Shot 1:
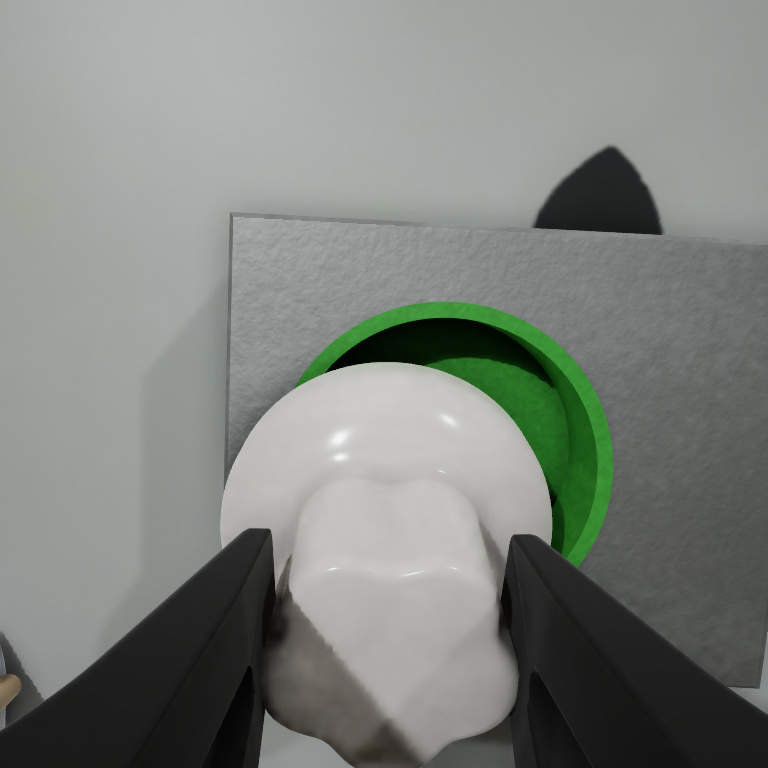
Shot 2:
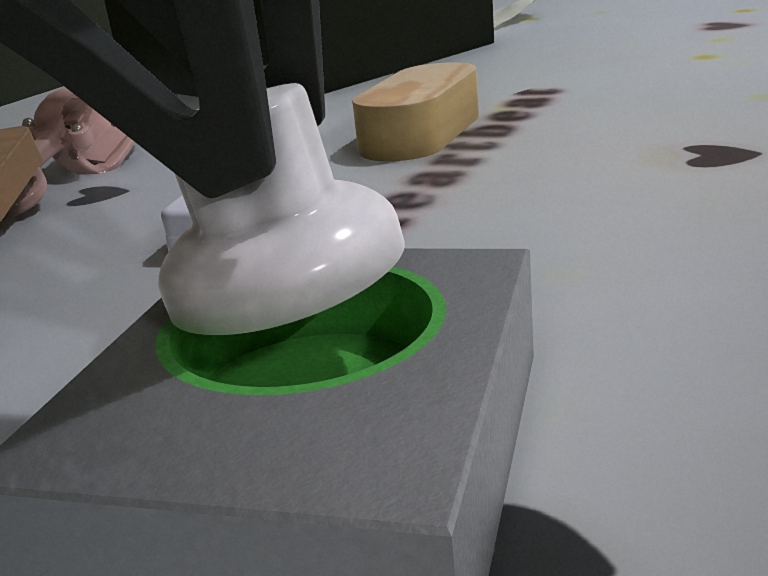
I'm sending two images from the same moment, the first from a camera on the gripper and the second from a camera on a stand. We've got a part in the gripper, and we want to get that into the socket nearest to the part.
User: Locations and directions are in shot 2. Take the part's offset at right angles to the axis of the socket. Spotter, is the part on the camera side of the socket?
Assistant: No
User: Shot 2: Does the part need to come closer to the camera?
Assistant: Yes.
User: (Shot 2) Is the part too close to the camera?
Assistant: No.
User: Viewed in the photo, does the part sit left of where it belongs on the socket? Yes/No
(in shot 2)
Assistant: Yes
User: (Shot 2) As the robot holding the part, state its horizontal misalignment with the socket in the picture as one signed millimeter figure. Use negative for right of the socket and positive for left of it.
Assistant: +1.4 mm
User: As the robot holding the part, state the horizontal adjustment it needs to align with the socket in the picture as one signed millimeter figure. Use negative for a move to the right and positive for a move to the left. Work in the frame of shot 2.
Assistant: -1.4 mm
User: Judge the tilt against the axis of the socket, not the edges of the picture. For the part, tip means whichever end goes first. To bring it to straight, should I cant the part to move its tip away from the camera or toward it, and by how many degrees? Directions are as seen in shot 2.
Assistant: Tip away from the camera, 3°
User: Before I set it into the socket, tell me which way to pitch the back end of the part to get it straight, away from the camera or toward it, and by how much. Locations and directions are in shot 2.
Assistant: Toward the camera by 3°
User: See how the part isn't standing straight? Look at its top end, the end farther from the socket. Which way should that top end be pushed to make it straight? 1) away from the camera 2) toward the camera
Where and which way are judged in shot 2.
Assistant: 2
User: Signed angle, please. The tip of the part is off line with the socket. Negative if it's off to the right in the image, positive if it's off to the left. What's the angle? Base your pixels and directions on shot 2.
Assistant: -9°
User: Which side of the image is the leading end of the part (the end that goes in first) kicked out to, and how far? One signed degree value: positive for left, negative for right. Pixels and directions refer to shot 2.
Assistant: -9°
